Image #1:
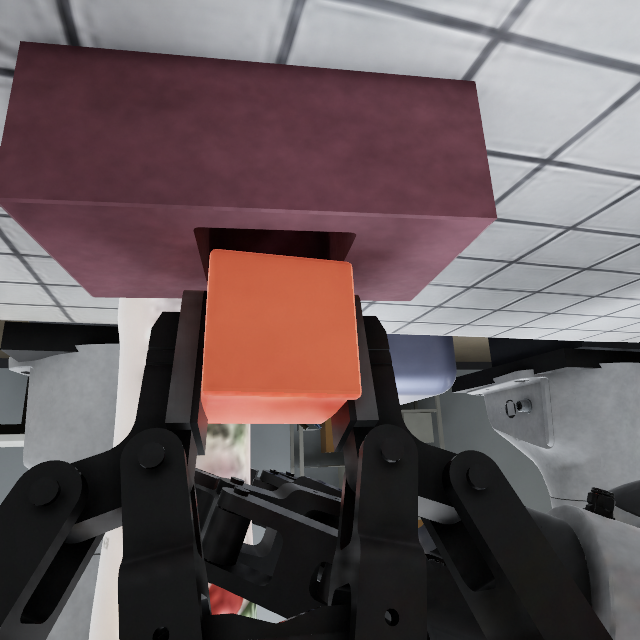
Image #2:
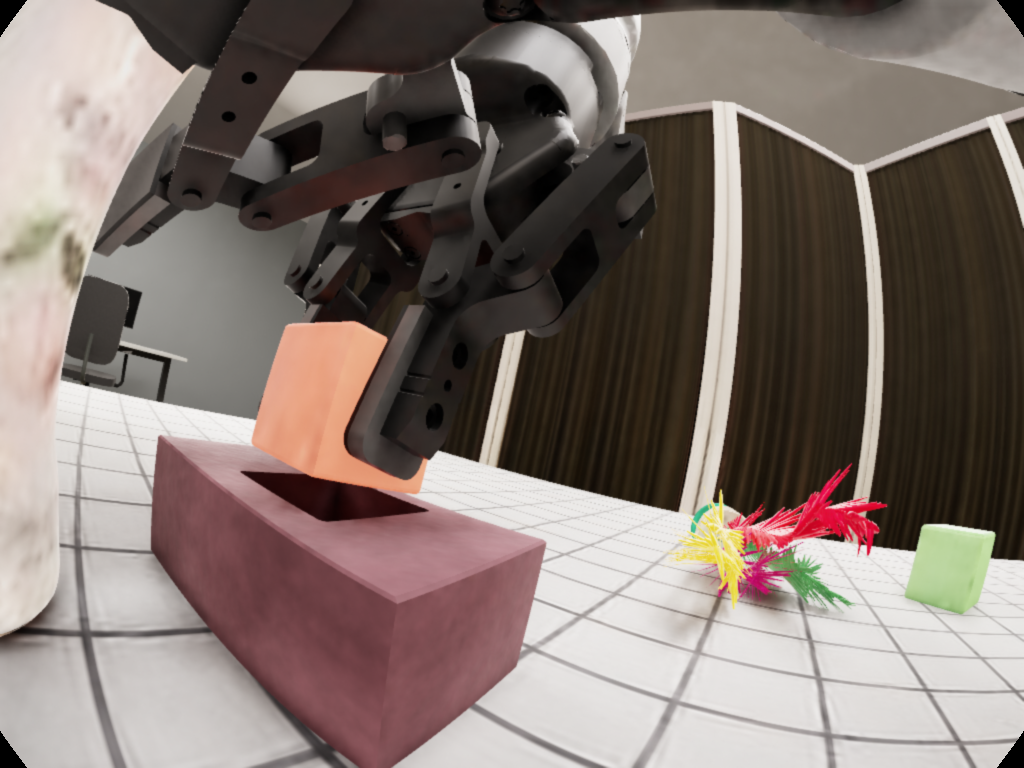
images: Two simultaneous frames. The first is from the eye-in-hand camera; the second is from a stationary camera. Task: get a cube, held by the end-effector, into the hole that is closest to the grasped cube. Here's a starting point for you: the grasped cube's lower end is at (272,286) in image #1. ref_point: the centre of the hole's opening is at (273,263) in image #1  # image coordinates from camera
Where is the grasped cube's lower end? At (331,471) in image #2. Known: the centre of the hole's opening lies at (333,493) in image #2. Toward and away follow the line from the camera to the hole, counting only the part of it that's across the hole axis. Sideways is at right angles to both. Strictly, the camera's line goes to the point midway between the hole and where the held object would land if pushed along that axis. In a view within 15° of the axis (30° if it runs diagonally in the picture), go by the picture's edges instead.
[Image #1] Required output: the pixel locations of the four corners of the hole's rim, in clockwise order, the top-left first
(192,226), (357,232), (330,288), (207,286)
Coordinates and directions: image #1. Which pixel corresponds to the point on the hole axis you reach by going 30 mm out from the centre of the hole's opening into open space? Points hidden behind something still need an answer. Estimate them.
(274,369)
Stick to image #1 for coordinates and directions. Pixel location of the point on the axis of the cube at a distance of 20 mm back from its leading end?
(272,354)
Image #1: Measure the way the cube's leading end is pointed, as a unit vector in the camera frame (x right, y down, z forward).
[-0.04, -0.92, 0.38]
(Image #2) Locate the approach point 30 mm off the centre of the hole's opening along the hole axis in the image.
(354,384)
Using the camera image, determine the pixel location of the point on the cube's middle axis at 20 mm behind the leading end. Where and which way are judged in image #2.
(350,398)
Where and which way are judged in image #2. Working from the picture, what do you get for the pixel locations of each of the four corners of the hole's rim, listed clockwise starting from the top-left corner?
(237,470), (340,474), (431,511), (322,522)
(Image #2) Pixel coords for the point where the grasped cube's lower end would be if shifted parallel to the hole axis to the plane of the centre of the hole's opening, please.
(328,493)
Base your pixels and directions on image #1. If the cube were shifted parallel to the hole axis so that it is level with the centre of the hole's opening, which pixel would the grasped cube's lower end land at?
(272,265)
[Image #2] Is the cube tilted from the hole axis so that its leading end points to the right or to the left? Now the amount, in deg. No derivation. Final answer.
4° left
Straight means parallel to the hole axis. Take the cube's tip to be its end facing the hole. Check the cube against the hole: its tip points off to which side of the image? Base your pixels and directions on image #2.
Left
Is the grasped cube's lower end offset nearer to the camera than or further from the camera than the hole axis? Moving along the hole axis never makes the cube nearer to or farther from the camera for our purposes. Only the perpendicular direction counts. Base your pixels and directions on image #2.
nearer
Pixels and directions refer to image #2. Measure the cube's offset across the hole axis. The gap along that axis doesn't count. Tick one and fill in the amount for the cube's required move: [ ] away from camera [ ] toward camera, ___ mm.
Away from camera, 1 mm
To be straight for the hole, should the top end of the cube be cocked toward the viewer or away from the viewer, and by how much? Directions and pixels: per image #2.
Toward the viewer, 5°
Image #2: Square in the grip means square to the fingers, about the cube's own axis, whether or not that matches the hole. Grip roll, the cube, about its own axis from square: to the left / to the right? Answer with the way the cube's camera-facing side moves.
left
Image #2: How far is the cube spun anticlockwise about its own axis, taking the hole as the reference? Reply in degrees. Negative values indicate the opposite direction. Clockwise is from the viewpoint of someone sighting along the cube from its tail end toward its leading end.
-7
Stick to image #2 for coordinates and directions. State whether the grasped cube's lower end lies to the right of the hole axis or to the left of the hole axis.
left
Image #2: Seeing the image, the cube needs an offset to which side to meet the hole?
The right
